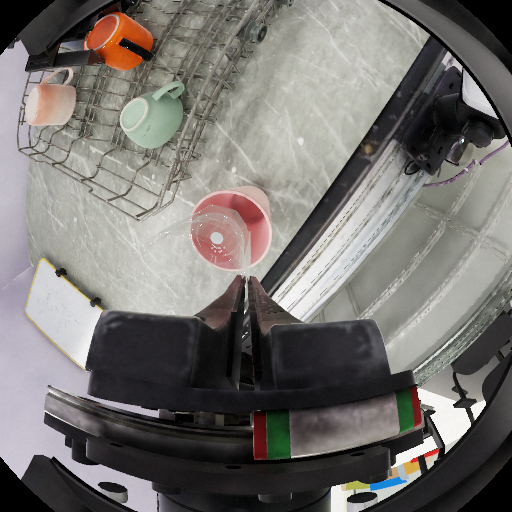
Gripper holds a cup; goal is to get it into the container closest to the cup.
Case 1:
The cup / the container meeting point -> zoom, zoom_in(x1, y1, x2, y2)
zoom_in(130, 130, 320, 320)
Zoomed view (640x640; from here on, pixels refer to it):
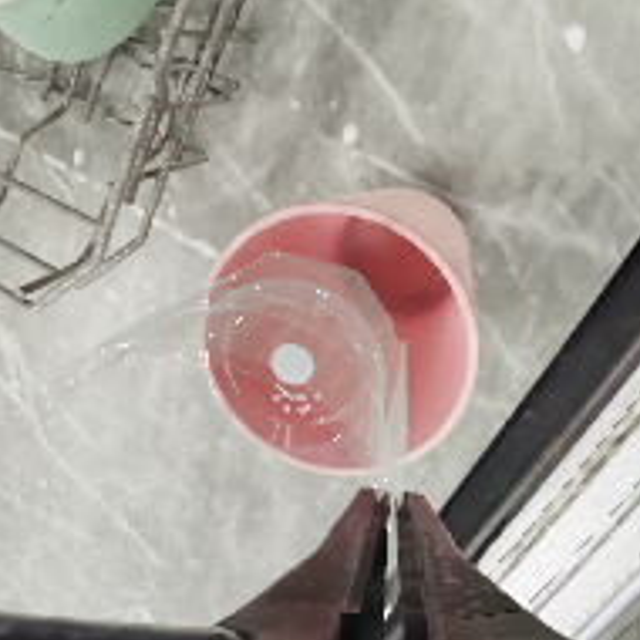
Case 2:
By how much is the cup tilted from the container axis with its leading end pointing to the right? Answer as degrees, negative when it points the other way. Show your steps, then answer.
Leading end at [297, 356]
50 mm back along its center line: [250, 438]
If it were straight, that would be at [237, 429]
The difference has a component of 11.3 px to the right
At about 3.85 px/mm, that's 11.3 / 3.85 = 2.9 mm
Its back end leans asin(2.9 / 50) = 3° that way, so its leading end points to the left
So: -3
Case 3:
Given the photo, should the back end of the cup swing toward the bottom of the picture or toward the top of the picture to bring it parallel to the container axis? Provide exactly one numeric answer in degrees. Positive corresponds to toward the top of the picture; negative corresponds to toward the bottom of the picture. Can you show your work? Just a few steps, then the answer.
Leading end at [297, 356]
50 mm back along its center line: [250, 438]
If it were straight, that would be at [237, 429]
The difference has a component of 7.7 px toward the bottom of the picture
At about 3.74 px/mm, that's 7.7 / 3.74 = 2.1 mm
Its back end leans asin(2.1 / 50) = 2° that way, so its leading end points toward the top of the picture
So: 2
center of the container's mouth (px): [331, 348]
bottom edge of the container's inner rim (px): [337, 469]
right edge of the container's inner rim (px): [469, 355]
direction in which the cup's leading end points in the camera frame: [0.08, -0.47, 0.88]
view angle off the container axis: 25°
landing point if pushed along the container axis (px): [300, 352]
